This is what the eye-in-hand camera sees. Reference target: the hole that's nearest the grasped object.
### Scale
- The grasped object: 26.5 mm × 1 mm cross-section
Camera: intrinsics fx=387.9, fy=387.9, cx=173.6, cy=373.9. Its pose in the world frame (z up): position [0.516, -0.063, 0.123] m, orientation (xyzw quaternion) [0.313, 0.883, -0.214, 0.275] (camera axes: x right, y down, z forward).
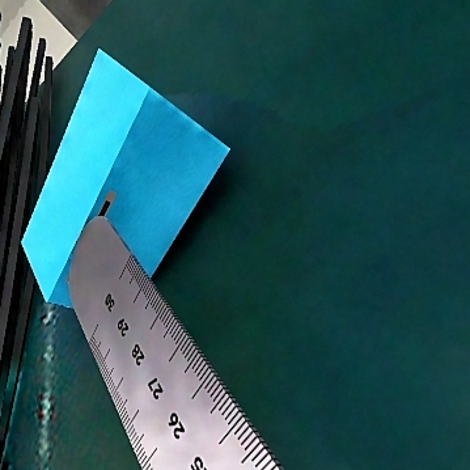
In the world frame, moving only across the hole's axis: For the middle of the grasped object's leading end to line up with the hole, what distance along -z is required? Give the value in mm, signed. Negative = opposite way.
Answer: 7.4
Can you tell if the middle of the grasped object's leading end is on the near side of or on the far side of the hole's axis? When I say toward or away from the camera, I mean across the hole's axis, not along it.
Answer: Near side
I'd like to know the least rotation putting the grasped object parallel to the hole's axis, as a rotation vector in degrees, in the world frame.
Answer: [-5, 0, -2]
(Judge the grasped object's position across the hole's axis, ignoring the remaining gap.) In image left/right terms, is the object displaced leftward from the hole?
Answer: Yes
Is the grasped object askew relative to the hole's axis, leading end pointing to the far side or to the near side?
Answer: Far side
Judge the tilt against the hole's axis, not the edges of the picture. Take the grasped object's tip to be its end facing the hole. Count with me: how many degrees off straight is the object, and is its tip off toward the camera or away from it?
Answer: 5 degrees, away from the camera.
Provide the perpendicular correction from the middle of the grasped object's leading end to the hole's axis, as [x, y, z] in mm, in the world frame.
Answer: [-0.2, 0.0, -7.4]
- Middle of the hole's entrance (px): (89, 239)
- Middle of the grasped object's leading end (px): (78, 242)
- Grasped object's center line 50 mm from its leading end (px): (135, 349)
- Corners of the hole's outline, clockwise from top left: (106, 200), (110, 202), (74, 275), (70, 273)
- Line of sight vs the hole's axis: 34°
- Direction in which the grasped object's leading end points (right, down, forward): [-0.40, -0.67, 0.62]
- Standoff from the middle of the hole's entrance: 8.1 mm
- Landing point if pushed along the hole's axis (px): (70, 229)
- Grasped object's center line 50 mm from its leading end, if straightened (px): (144, 358)
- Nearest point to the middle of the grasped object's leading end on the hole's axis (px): (97, 253)
